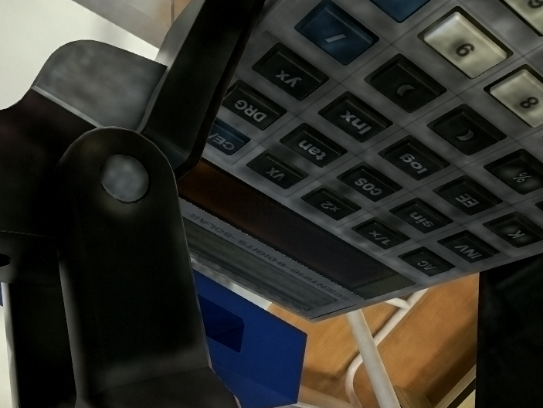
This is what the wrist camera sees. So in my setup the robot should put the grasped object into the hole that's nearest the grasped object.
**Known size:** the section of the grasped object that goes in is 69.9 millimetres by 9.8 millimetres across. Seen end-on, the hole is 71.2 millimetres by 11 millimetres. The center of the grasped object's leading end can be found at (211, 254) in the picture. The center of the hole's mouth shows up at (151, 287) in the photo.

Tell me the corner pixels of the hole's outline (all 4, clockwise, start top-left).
(50, 212), (246, 321), (239, 353), (33, 246)
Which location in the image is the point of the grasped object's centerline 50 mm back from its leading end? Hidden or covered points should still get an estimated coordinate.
(340, 182)
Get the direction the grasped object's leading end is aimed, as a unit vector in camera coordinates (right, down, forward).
[-0.54, 0.36, 0.76]
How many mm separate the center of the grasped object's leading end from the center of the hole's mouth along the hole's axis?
31 mm
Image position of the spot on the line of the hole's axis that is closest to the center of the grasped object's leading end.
(212, 256)
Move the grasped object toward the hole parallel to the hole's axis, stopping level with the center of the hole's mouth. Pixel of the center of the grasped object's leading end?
(150, 285)
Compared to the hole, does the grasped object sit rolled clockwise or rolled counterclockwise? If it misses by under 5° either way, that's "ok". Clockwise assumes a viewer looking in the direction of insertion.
ok
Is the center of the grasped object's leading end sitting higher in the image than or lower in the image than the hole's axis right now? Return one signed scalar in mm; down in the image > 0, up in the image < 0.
-1
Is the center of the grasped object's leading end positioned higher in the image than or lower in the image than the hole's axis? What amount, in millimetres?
Higher, 1 mm
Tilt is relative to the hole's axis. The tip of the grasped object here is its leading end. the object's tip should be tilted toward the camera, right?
yes
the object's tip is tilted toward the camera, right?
no
